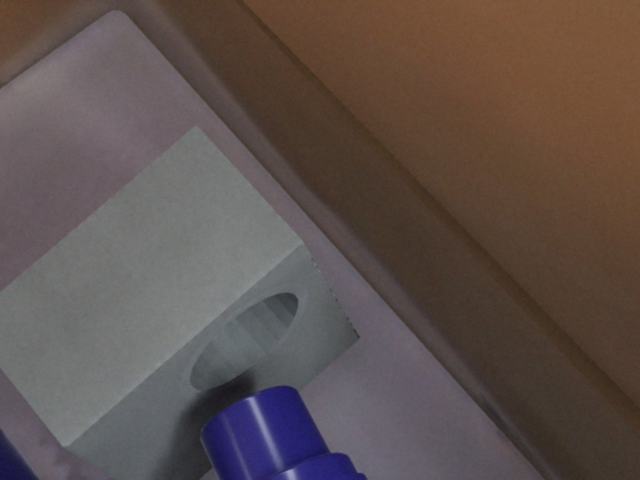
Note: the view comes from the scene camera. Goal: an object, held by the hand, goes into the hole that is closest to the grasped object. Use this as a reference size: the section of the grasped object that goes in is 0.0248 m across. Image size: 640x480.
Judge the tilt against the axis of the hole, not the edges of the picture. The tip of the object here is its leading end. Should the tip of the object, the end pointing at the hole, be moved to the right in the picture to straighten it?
No

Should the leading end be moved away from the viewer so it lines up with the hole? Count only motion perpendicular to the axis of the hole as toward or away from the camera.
No

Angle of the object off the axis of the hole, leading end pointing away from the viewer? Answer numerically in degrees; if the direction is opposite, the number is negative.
-3

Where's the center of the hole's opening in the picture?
x=244, y=341

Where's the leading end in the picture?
x=247, y=410

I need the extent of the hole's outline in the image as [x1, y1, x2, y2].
[189, 292, 298, 390]

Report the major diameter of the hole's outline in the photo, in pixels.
138 px

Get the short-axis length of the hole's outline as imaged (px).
48 px

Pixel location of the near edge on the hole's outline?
x=229, y=322

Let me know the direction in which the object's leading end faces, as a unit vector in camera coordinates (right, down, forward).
[-0.44, -0.84, 0.32]

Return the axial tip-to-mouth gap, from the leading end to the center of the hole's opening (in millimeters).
11 mm

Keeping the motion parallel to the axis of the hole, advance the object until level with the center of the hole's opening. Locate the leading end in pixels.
x=217, y=376
